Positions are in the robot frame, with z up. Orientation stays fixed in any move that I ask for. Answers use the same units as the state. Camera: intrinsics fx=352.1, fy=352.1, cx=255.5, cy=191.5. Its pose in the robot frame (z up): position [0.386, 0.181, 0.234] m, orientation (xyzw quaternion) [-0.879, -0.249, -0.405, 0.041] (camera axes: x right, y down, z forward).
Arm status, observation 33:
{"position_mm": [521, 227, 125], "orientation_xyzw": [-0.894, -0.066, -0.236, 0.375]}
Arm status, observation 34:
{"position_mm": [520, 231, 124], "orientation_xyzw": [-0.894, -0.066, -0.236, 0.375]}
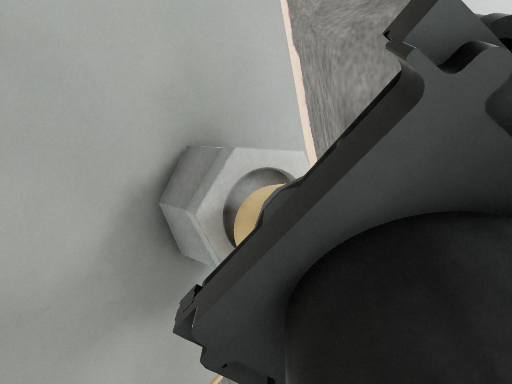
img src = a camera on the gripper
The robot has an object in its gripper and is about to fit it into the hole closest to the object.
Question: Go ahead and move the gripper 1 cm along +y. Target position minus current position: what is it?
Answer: [0, 10, 0]
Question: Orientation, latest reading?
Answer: [-0.894, -0.066, -0.236, 0.375]
